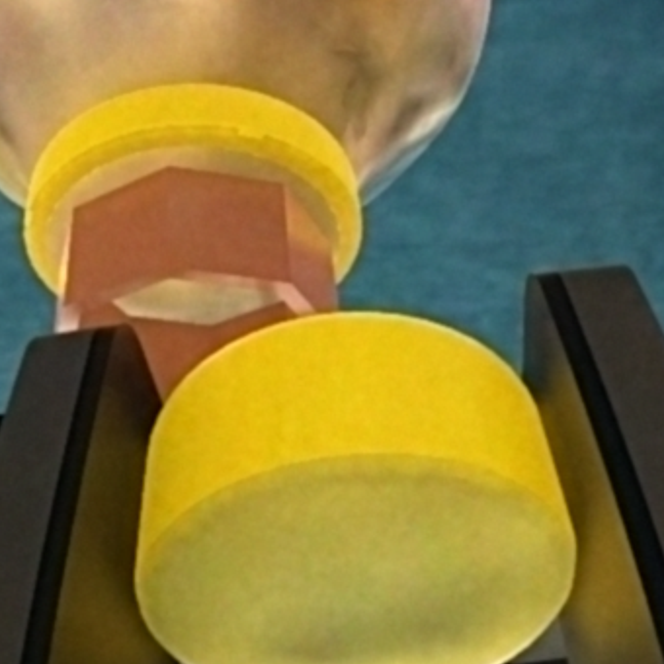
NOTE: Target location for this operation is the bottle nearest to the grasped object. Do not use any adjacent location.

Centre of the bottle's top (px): [192, 354]
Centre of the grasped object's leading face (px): [346, 458]
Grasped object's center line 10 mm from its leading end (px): [355, 567]
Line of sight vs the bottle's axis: 58.6°
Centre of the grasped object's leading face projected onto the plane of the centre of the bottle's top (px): [334, 338]
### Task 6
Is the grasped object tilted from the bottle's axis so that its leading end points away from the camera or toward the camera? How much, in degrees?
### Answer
Away, 18.1°
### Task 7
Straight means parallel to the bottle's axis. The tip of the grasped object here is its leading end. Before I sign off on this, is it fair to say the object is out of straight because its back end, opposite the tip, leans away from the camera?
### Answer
No
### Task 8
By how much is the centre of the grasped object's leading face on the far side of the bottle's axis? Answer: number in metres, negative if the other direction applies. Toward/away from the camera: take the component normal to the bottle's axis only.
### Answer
-0.0013
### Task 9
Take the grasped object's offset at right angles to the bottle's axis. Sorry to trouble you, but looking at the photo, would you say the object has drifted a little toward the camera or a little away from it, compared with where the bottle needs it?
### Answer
toward
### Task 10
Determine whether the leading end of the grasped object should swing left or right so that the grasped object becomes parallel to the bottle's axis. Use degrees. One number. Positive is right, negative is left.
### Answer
-2.0
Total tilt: 18.2°
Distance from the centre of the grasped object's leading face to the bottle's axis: 0.0116 m
